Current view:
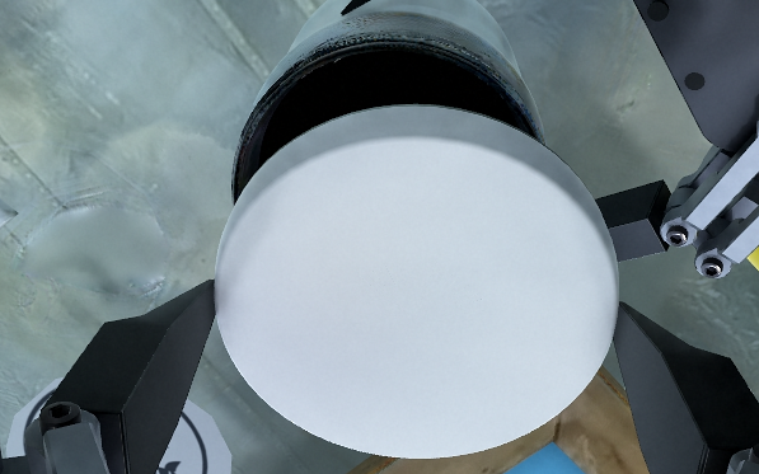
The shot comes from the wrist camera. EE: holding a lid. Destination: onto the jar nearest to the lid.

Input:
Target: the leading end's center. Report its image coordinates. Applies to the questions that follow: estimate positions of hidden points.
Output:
(414, 285)

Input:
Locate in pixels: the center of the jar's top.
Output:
(389, 205)

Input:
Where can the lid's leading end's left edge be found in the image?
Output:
(222, 273)

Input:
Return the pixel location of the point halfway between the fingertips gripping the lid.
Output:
(414, 288)

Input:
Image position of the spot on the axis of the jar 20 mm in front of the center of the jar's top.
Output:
(387, 234)

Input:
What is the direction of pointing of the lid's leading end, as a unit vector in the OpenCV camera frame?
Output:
[0.06, -0.54, 0.84]

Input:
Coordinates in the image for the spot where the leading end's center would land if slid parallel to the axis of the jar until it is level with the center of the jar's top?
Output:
(415, 220)

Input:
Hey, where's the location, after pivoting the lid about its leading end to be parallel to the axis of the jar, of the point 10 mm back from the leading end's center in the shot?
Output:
(414, 306)

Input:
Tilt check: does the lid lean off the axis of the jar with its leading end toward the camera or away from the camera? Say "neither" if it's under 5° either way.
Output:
toward

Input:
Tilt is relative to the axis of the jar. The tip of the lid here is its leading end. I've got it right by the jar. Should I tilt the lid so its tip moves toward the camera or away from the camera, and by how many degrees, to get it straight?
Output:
Tip away from the camera, 9°

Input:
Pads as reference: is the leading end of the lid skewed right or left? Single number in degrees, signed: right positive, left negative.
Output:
0

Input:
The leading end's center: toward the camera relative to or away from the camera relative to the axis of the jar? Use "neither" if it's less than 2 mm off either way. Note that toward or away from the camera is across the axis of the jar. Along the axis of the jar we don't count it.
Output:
away

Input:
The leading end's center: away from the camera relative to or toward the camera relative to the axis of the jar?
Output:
away

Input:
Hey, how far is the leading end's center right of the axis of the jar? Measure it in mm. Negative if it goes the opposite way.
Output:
7.1

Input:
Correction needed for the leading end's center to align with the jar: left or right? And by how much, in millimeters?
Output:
left, 7.1 mm

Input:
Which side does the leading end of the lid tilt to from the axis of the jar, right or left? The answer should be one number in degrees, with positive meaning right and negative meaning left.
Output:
0
